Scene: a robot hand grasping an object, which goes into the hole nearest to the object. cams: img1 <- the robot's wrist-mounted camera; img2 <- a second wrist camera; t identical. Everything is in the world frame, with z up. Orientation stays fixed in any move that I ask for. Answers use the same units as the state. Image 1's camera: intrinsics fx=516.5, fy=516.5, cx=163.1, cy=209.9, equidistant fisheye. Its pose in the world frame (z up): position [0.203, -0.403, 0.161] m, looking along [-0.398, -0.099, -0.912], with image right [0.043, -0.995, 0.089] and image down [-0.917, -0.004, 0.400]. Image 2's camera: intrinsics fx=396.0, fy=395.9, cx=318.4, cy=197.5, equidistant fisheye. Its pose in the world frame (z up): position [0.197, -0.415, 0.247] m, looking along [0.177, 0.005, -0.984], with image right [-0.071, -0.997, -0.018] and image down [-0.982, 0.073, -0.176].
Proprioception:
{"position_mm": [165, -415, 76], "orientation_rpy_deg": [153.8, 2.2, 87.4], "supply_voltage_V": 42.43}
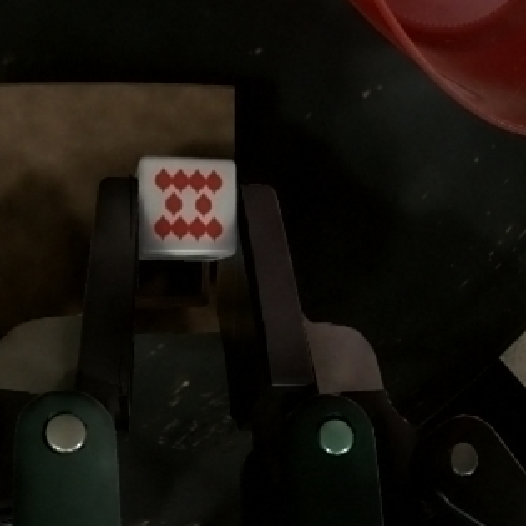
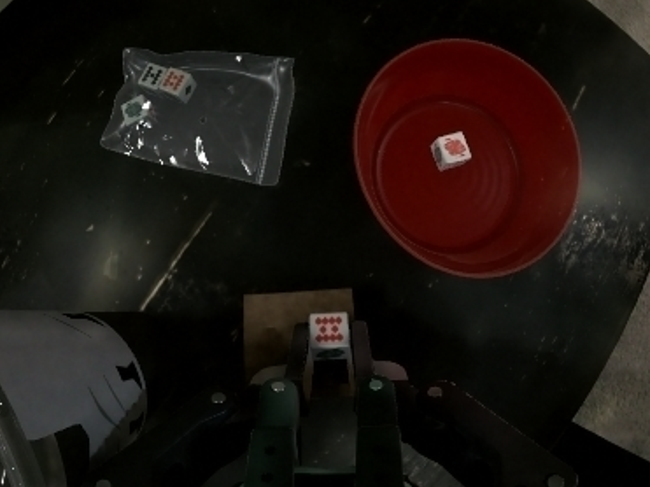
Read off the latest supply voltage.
42.43 V

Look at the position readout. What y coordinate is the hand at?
-415 mm

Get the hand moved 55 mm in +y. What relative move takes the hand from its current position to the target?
[0, 55, 0]

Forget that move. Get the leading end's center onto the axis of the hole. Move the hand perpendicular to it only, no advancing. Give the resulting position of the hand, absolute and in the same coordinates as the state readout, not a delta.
[156, -414, 79]
